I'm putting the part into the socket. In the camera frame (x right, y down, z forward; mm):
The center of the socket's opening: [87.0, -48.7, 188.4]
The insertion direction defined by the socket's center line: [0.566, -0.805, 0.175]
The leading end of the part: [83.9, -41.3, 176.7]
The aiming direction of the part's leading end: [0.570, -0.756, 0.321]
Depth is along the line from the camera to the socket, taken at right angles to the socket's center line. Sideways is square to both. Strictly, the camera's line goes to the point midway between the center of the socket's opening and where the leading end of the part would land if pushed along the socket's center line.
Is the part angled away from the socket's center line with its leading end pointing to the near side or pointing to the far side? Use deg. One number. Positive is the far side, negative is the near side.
+9
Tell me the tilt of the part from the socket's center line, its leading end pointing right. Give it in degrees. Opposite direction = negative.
0
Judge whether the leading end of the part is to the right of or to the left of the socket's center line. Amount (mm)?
Right, 4.3 mm
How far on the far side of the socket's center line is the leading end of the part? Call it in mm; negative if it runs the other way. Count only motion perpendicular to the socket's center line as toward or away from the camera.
-9.4
